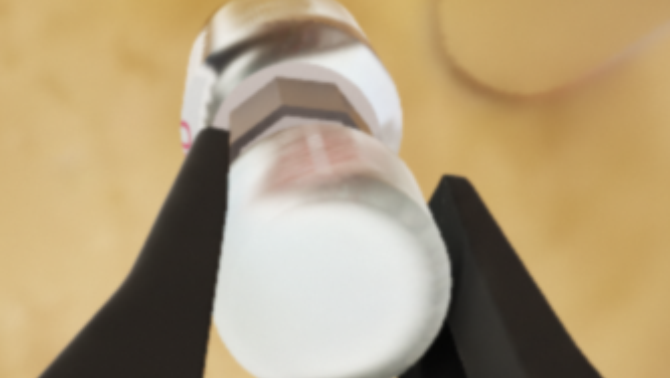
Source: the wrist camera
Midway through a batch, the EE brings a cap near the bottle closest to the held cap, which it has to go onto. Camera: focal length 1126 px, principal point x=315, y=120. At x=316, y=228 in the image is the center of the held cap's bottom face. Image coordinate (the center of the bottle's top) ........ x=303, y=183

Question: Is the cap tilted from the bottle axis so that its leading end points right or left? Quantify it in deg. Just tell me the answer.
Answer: 0.4° left
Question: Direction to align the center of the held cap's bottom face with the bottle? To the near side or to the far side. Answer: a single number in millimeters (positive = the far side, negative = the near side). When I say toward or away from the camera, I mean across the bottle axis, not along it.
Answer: -2.8
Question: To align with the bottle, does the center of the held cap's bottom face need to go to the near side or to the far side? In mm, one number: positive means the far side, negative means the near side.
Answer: -2.8
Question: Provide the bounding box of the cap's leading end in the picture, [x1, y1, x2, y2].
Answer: [207, 123, 424, 329]
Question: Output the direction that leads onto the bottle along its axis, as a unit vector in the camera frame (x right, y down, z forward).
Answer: [-0.08, -0.26, 0.96]
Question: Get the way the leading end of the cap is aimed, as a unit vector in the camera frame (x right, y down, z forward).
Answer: [-0.08, -0.26, 0.96]
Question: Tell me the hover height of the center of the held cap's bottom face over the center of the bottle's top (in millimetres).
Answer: 9.8
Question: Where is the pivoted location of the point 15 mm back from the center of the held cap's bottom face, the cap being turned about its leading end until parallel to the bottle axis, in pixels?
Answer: x=327, y=276
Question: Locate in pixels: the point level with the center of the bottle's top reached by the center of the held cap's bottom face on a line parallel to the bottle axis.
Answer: x=310, y=202
